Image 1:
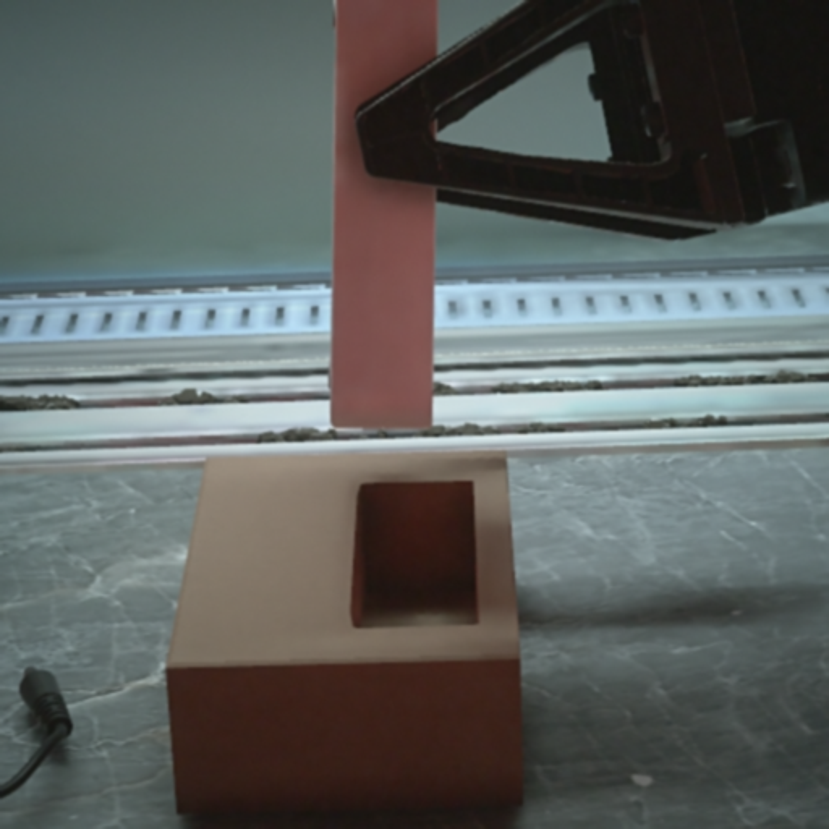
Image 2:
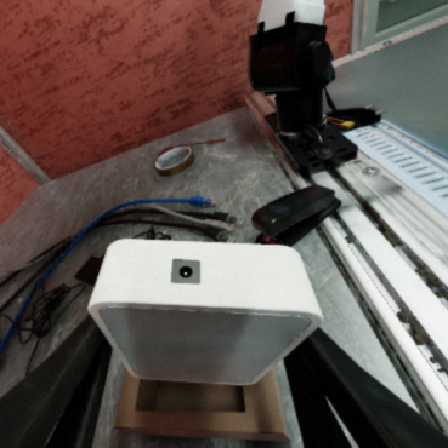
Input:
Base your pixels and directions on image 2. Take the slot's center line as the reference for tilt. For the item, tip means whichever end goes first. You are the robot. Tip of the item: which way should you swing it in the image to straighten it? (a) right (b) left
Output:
a
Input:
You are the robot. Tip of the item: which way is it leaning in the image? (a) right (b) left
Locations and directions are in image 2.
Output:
b
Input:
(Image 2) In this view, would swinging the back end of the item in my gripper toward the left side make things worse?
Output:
No
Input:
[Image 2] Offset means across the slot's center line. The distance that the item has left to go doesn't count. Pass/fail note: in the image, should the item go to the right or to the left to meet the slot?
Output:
To the left
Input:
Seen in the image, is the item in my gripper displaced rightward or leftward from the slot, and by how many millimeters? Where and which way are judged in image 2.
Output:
Rightward, 13.5 mm
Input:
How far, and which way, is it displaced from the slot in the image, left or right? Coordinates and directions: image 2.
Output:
13.5 mm right
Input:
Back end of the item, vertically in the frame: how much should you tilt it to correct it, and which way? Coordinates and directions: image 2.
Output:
4°, up
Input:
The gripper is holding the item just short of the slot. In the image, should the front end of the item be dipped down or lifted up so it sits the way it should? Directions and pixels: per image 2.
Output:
down
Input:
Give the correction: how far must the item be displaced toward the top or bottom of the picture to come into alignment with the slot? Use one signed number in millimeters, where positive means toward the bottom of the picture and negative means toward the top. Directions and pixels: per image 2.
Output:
+5.5 mm
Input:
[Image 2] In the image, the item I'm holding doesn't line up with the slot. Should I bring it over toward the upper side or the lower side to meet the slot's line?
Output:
lower
